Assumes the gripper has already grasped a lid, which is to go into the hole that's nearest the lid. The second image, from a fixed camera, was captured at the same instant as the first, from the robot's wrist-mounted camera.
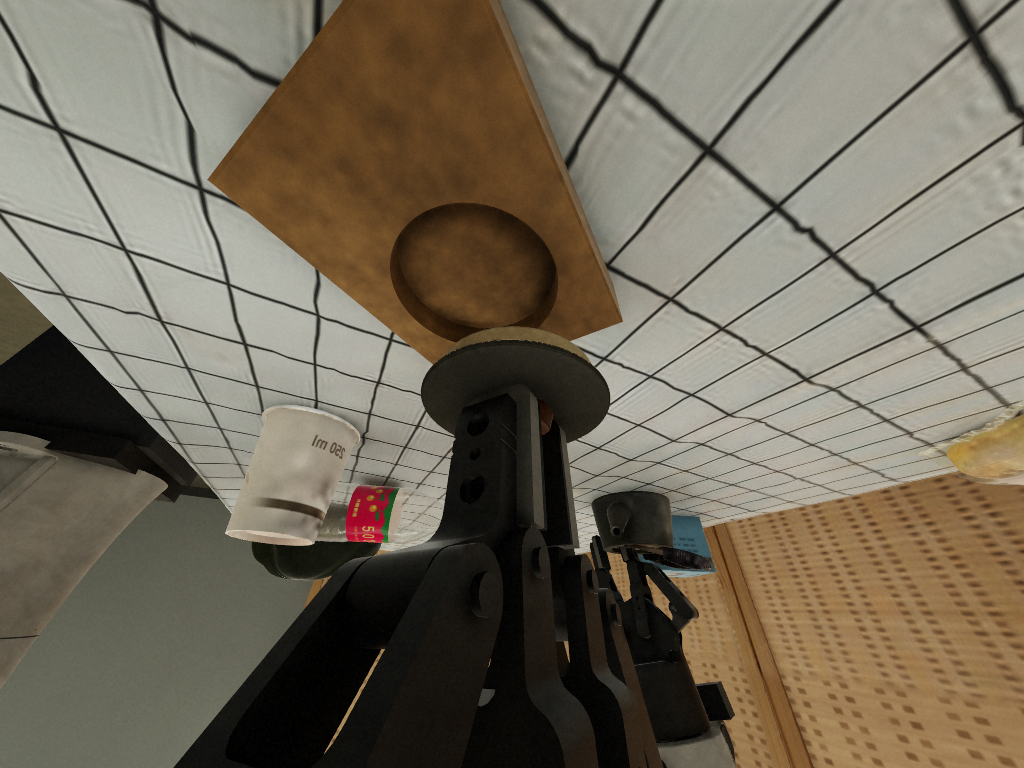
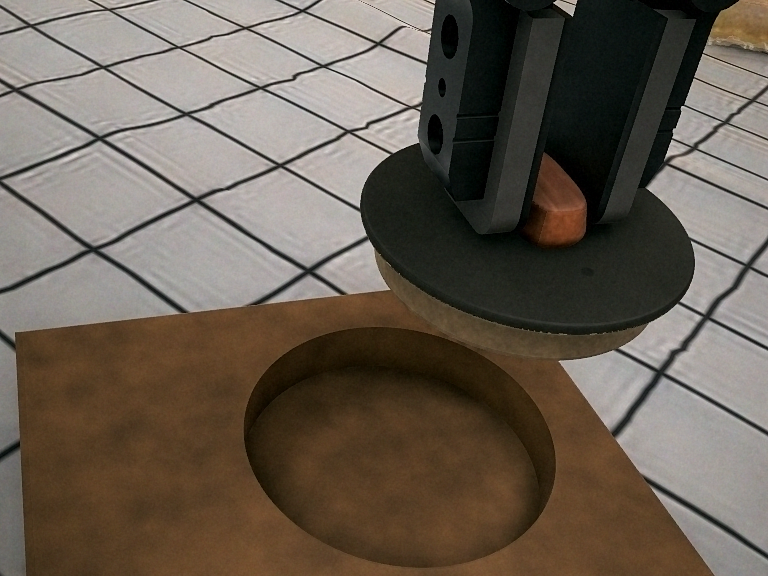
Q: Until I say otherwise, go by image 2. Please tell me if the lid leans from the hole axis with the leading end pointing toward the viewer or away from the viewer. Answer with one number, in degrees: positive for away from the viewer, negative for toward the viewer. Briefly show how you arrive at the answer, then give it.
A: Leading end at (513, 265)
20 mm back along its center line: (539, 173)
If it were straight, that would be at (541, 173)
The difference has a component of 0.8 px toward the viewer
At about 2.71 px/mm, that's 0.8 / 2.71 = 0.3 mm
Its tail end leans asin(0.3 / 20) = 1° that way, so its leading end points away from the viewer
=> 1
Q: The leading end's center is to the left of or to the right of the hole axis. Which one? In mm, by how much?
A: Right, 12.4 mm
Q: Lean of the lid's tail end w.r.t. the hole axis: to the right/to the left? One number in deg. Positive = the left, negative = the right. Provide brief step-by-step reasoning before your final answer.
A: Leading end at (513, 265)
20 mm back along its center line: (539, 173)
If it were straight, that would be at (541, 173)
The difference has a component of 2.1 px to the left
At about 5.85 px/mm, that's 2.1 / 5.85 = 0.4 mm
Its tail end leans asin(0.4 / 20) = 1° that way, so its leading end points to the right
=> 1
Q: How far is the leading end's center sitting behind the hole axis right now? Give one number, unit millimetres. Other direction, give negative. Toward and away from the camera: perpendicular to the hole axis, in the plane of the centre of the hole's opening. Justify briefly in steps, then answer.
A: Image 2: leading end at (513, 265), hole at (401, 430)
Image 1: leading end at (515, 382), hole at (475, 289)
Let g be the gap along the axis, d the offset away from image 2's camera, and s the offset to the right in image 2
s ≈ 12.4 mm
In image 2 it looks 34.4 mm out along the axis: 0.69 g + 0.72 d - 0.04 s = 34.4
In image 1 it looks 18.8 mm across the axis (right is positive): 0.98 d + 0.17 s = 18.8
Solving: g = 32.8 mm, d = 17.0 mm
=> 17.0
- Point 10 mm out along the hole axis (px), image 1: (472, 307)
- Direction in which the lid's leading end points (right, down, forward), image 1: [0.05, -0.79, 0.61]
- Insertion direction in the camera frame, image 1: [0.03, -0.80, 0.59]
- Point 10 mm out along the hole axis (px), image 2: (410, 394)
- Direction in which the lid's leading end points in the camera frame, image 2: [-0.13, 0.78, 0.62]
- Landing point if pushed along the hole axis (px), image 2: (476, 390)
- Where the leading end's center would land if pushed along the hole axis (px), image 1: (517, 317)
